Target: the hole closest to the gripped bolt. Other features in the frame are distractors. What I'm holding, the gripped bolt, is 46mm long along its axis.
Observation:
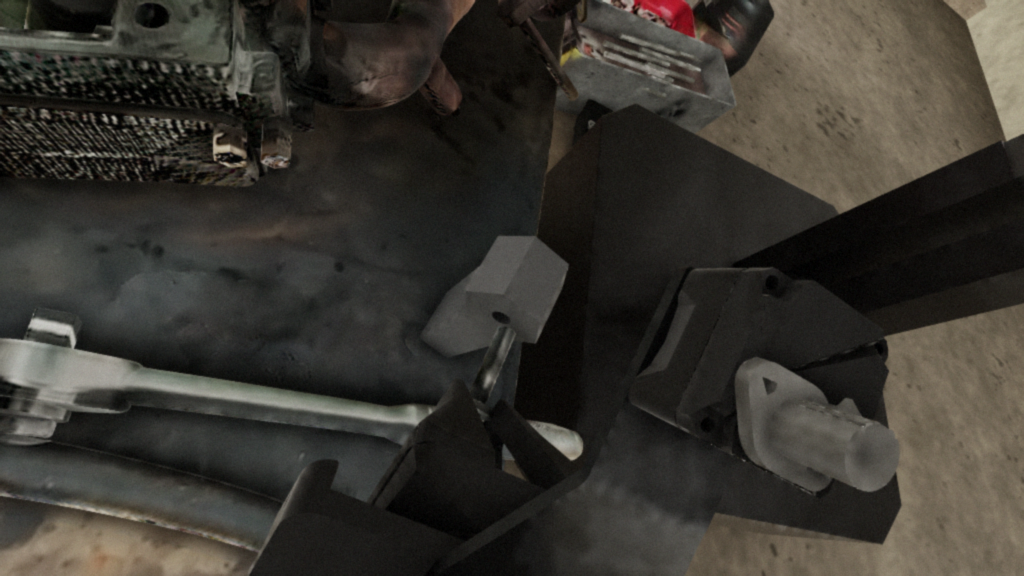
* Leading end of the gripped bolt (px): (507, 330)
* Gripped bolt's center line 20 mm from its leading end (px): (488, 373)
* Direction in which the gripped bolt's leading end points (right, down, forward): [0.37, -0.82, 0.44]
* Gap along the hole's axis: 4.0 mm
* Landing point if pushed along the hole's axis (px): (511, 322)
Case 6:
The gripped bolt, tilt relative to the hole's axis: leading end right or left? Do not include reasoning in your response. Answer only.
Left
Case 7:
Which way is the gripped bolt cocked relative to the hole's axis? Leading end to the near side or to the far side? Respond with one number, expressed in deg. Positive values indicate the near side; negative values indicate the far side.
4.3
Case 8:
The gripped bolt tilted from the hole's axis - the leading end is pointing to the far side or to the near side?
Near side
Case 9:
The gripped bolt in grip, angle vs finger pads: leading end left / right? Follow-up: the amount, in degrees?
2.8° right
